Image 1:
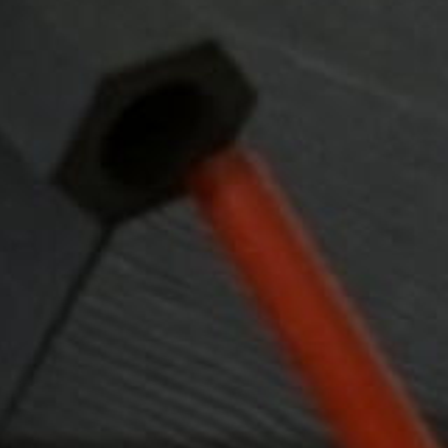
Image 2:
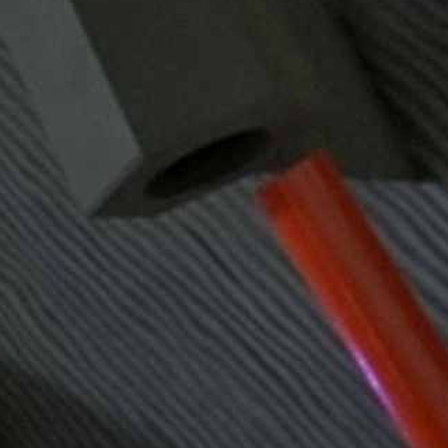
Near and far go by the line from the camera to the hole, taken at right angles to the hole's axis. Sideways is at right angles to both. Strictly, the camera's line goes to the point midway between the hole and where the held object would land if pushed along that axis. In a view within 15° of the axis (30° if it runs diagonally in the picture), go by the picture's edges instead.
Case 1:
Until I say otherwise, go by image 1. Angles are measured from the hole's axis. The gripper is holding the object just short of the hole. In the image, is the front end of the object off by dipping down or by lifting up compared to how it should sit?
up
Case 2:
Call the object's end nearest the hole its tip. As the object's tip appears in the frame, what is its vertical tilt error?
Tip tilted up
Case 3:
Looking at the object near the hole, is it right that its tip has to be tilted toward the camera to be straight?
No
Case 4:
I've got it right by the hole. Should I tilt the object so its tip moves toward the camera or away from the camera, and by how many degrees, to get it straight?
Tip away from the camera, 8°
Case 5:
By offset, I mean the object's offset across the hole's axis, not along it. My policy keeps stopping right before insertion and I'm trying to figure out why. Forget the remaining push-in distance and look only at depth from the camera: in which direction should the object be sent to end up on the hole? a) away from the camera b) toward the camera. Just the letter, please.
b
